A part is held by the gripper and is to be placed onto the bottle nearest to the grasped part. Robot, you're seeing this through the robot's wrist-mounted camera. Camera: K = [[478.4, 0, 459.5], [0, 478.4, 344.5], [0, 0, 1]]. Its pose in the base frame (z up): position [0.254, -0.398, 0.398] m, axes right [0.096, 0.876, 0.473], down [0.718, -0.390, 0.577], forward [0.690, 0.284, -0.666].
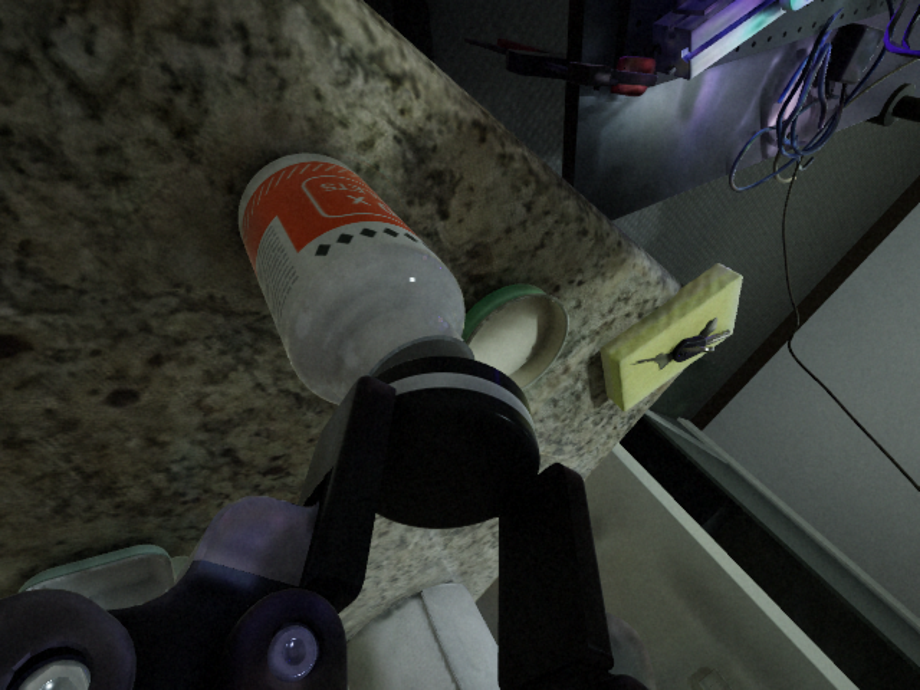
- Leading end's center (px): (441, 424)
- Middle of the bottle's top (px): (419, 388)
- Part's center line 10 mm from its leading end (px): (442, 459)
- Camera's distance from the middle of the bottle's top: 11.7 cm
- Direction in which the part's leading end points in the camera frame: [-0.04, -0.60, 0.80]
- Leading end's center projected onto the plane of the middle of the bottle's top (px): (418, 388)
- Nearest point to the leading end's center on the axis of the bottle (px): (442, 424)
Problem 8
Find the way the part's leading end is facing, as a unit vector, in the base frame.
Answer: [0.12, 0.43, -0.90]
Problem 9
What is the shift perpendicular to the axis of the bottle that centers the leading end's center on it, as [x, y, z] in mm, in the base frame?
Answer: [0.1, 0.2, 0.0]
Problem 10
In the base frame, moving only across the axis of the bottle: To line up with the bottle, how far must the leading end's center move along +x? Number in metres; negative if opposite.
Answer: 0.0001
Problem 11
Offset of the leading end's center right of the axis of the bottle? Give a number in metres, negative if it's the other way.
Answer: -0.0002
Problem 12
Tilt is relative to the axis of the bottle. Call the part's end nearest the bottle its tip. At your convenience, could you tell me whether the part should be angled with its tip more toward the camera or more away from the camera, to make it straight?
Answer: Toward
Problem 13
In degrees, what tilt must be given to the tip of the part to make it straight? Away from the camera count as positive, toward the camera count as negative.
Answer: -13°
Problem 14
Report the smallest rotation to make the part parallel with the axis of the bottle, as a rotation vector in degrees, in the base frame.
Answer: [-25, 7, 0]
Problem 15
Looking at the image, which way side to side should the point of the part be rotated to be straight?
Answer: Left
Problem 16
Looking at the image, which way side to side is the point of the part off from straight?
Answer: Right
